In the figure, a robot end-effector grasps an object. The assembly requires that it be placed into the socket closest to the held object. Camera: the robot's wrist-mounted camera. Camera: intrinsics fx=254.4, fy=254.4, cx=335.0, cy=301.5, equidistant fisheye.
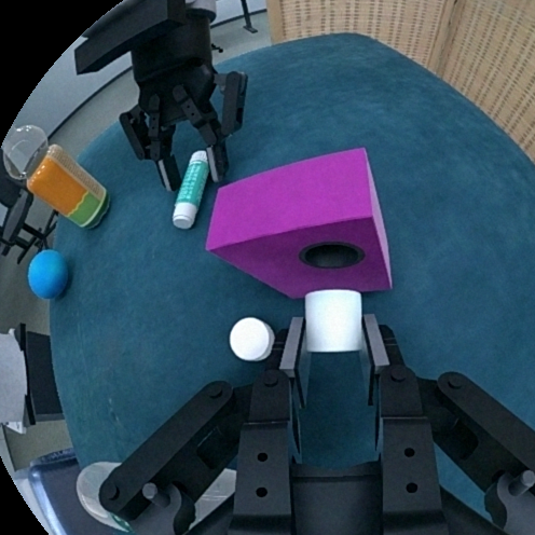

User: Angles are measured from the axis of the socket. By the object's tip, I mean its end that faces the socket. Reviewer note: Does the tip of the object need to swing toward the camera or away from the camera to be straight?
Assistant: The tip needs to swing 4.2° away from the camera.
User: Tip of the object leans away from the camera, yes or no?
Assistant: No
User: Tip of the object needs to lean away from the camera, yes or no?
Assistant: Yes
